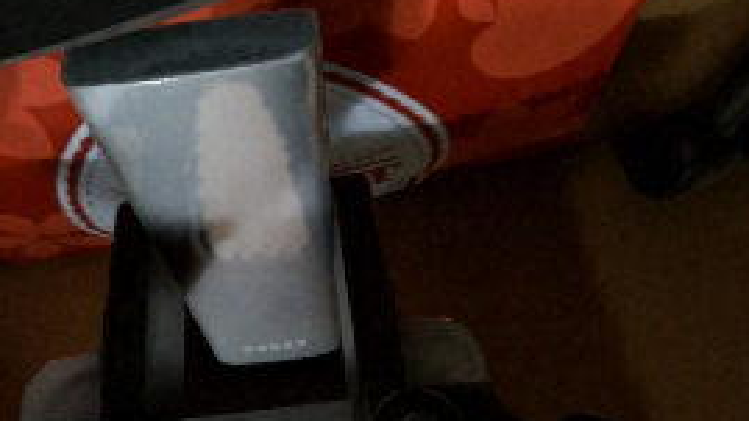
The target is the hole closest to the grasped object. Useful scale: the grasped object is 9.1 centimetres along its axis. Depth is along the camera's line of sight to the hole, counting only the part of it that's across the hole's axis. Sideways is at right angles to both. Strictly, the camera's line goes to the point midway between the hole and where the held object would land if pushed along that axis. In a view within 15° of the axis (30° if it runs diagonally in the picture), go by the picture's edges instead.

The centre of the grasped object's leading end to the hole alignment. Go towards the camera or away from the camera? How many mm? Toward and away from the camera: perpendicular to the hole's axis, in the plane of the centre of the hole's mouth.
Away, 2.2 mm
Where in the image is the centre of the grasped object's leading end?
(278, 342)
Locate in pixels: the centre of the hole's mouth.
(261, 357)
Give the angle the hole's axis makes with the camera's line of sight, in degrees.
23°
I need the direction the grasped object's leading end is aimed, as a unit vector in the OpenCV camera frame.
[0.10, 0.53, 0.84]
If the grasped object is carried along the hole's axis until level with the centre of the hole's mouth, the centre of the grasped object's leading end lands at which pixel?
(283, 357)
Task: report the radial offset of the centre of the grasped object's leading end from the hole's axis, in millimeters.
5.8 mm
